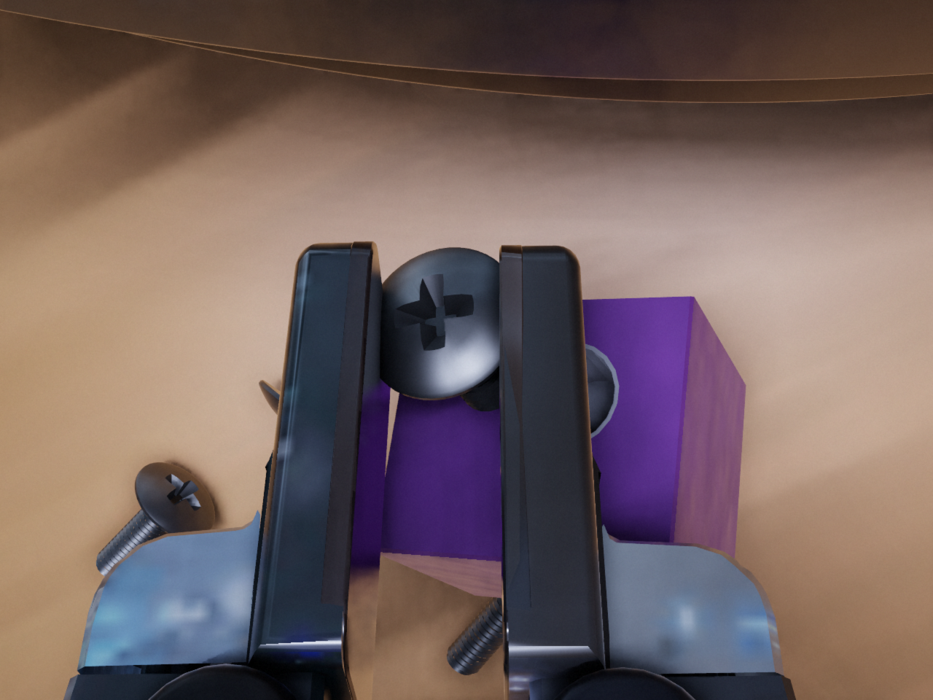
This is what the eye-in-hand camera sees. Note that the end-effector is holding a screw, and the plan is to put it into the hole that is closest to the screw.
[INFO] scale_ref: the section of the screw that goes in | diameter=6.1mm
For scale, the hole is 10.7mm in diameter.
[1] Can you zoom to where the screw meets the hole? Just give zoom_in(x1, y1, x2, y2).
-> zoom_in(360, 160, 700, 500)
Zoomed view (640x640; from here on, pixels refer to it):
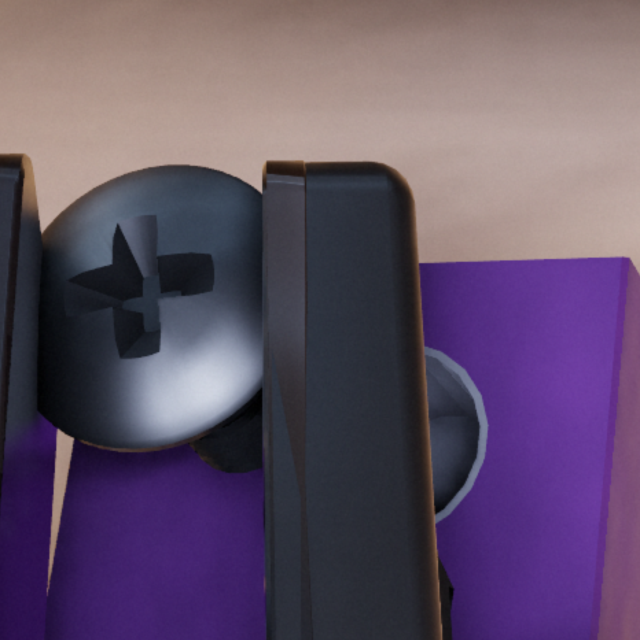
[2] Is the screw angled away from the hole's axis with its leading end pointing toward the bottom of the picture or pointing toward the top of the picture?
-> down
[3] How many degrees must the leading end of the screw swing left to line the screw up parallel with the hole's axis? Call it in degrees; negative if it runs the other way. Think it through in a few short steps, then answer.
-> Leading end at (249, 428)
10 mm back along its center line: (192, 354)
If it were straight, that would be at (173, 363)
The difference has a component of 18.5 px right
At about 18.37 px/mm, that's 18.5 / 18.37 = 1.0 mm
Its back end leans asin(1.0 / 10) = 6° that way, so its leading end points left
Final answer: -6
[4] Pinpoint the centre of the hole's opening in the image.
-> (384, 440)
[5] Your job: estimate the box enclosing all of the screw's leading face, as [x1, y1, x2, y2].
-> [196, 376, 303, 480]
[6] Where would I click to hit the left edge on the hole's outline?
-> (292, 454)
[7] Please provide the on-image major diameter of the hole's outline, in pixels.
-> 195 px
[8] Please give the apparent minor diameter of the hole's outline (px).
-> 173 px
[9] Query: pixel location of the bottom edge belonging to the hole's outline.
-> (388, 534)
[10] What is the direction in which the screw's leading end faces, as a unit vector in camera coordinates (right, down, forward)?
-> [0.31, 0.40, 0.86]
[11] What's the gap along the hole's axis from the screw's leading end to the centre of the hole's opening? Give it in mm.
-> 3.9 mm
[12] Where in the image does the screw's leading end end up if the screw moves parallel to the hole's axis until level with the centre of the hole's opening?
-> (276, 451)
